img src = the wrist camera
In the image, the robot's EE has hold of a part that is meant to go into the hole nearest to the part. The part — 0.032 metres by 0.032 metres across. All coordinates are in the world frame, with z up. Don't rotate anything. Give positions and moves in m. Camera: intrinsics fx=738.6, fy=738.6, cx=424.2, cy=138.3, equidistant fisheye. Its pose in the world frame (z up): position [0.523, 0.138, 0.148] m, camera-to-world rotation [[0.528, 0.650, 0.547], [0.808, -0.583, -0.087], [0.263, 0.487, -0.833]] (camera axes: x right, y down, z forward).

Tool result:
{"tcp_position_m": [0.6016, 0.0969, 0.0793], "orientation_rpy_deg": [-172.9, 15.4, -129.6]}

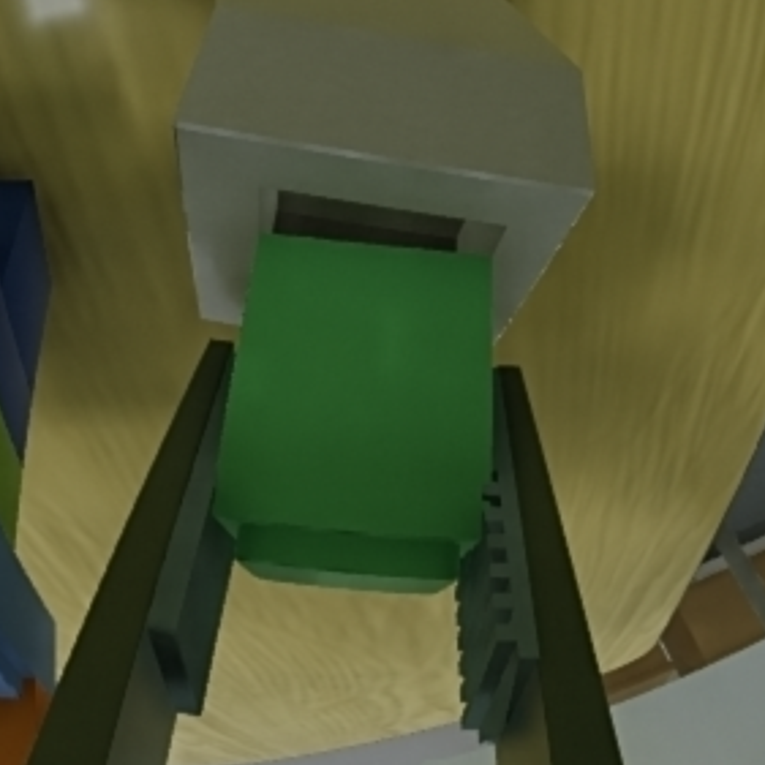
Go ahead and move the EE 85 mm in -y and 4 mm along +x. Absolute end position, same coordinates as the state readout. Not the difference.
[0.6056, 0.0119, 0.0793]
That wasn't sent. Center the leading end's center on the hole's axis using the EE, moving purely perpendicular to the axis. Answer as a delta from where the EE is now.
[-0.0029, 0.0010, 0.0009]
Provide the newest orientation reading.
[-172.9, 15.4, -129.6]
